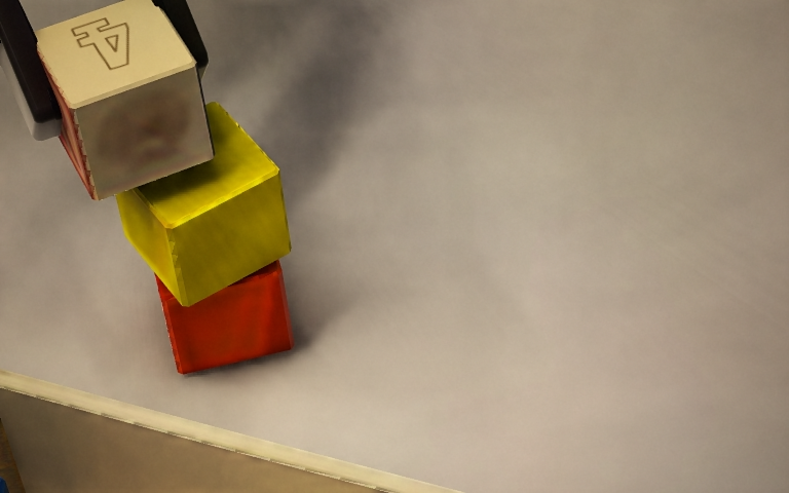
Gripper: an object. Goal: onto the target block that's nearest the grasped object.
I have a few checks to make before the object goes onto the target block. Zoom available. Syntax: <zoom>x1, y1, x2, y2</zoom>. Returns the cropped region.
<zoom>0, 0, 420, 420</zoom>
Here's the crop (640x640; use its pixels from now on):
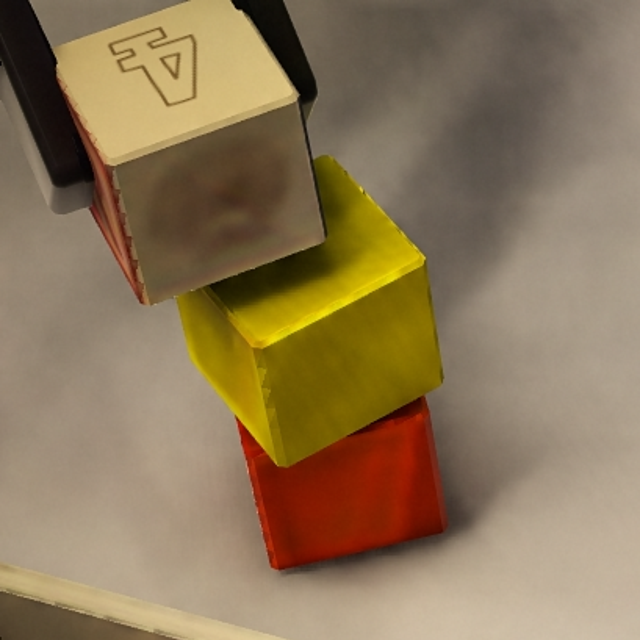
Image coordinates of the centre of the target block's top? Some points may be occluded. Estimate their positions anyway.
(292,245)
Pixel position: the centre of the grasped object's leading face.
(204,218)
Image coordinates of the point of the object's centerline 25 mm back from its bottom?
(174,90)
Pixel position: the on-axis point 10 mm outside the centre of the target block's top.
(282,197)
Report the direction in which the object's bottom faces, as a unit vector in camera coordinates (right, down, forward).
[0.09, 0.71, 0.70]
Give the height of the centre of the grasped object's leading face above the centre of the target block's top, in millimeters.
5.6 mm
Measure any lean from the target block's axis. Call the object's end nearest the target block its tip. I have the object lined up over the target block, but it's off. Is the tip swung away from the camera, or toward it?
Toward the camera.
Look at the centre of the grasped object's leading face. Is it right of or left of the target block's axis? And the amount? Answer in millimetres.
left, 12.1 mm
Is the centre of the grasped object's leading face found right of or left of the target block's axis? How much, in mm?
left, 12.1 mm
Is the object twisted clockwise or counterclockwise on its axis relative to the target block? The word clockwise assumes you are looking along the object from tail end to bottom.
clockwise
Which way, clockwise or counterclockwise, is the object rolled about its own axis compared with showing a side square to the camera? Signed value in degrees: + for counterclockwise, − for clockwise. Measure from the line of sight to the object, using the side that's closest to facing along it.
11
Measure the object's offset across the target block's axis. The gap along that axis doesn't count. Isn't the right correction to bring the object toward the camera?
Yes
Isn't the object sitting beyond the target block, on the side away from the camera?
Yes
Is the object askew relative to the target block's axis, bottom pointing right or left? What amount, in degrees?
0°
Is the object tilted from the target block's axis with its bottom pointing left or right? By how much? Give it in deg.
0°
